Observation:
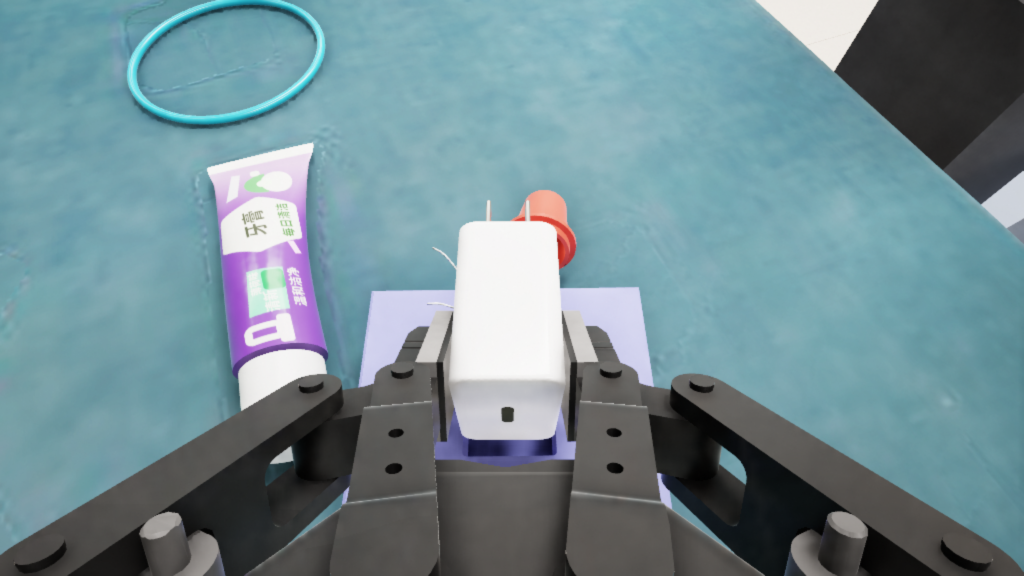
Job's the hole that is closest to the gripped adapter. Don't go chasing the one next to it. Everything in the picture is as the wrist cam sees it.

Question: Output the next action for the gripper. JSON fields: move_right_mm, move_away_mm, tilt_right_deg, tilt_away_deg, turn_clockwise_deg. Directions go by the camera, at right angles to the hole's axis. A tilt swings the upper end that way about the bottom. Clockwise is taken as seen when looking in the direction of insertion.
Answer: {"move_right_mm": 0.0, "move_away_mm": -2.7, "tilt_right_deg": -1, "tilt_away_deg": -4, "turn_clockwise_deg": -1}
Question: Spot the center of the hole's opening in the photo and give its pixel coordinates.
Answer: [508, 379]
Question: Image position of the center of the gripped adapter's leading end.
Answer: [508, 368]
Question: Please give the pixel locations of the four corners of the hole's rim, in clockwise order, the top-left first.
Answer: [467, 314], [549, 313], [557, 455], [462, 456]
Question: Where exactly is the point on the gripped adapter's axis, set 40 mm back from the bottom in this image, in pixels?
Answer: [507, 309]
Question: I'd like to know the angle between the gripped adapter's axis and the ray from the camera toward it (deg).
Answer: 24°
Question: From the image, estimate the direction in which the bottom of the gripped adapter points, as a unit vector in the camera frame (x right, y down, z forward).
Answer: [0.00, 0.55, 0.84]
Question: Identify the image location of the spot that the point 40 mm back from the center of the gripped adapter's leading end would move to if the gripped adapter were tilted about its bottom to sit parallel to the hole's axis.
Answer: [506, 318]
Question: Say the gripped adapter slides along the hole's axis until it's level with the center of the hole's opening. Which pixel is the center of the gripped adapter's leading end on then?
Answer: [508, 372]
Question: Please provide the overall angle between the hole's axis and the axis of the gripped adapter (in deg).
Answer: 4°
